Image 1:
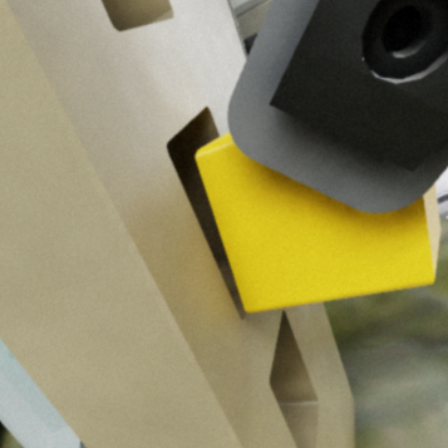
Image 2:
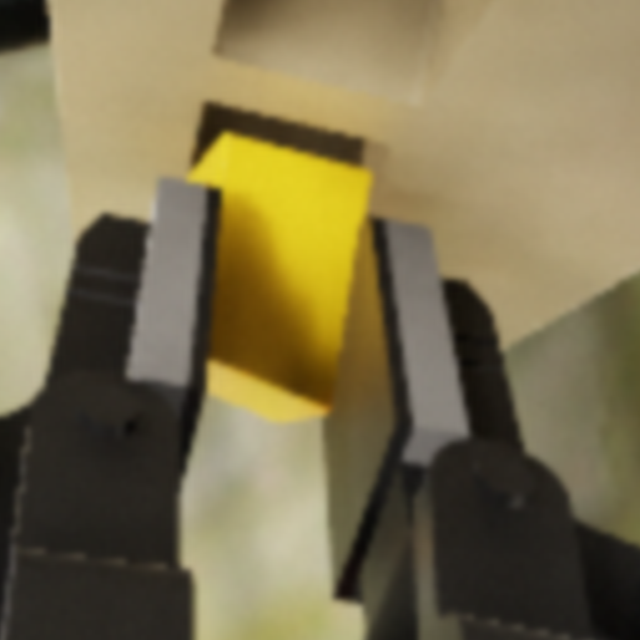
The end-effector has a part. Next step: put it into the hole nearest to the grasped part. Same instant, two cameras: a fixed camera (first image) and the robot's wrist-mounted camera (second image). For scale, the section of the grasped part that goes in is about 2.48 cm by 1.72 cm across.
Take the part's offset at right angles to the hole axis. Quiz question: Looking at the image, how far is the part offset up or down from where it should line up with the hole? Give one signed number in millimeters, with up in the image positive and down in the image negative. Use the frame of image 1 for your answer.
-2 mm
